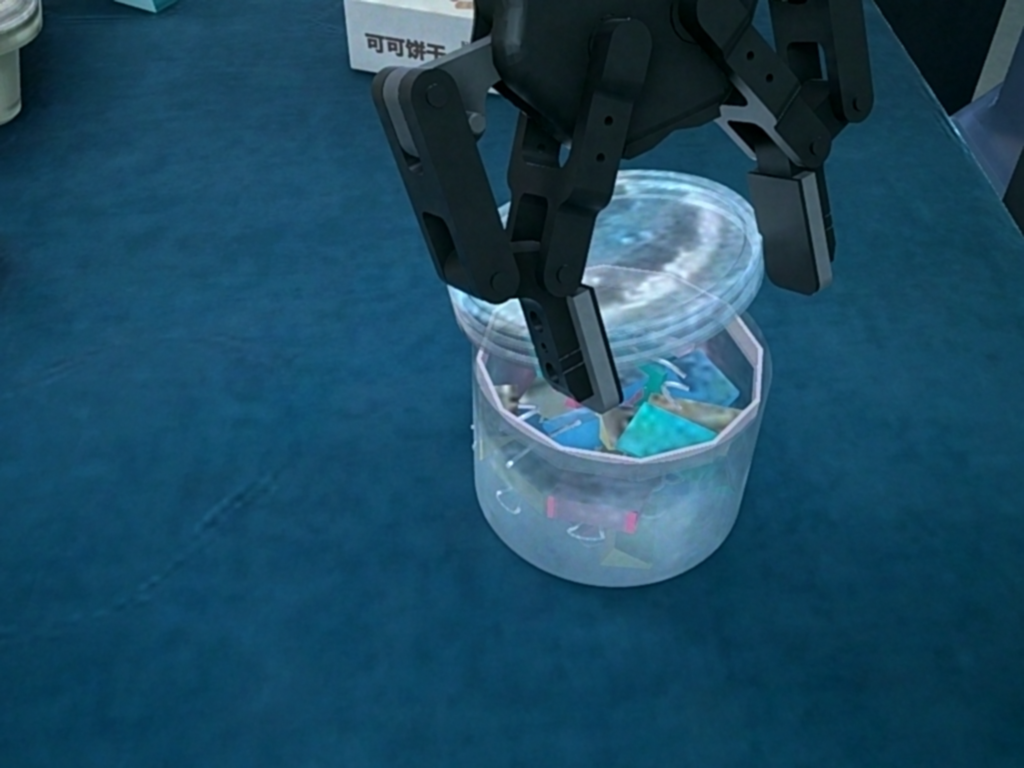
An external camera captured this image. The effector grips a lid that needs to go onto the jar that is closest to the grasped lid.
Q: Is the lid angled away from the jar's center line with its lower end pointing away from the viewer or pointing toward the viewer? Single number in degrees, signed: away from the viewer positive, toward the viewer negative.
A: -5
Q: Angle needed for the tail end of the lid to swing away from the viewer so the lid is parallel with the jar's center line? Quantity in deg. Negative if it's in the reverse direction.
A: -5
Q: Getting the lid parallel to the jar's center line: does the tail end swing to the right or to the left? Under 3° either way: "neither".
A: right
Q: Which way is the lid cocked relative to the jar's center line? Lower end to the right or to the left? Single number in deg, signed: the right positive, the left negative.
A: +13
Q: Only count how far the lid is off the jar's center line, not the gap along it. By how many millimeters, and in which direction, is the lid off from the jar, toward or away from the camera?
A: 18.2 mm away from the camera
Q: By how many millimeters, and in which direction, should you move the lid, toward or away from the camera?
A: 18.2 mm toward the camera
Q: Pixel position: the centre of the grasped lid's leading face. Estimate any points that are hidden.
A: x=605, y=277
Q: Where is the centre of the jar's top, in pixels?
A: x=620, y=353
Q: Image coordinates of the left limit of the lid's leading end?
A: x=456, y=291
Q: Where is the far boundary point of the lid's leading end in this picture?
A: x=617, y=201
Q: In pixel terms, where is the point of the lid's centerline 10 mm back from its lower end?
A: x=601, y=251
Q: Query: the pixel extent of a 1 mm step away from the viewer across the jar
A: 2.1
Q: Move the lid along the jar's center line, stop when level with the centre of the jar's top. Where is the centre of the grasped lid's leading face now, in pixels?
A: x=602, y=315
